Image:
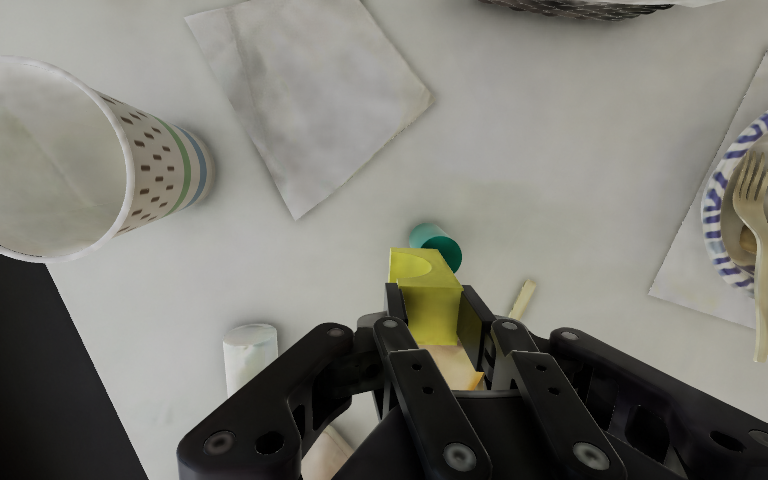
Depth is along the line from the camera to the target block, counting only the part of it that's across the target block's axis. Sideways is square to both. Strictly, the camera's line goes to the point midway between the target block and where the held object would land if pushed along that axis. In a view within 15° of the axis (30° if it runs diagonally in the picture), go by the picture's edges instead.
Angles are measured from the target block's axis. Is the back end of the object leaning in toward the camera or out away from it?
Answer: away
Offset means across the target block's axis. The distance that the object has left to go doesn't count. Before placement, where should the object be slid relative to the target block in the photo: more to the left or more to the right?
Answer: It should be slid more to the right.
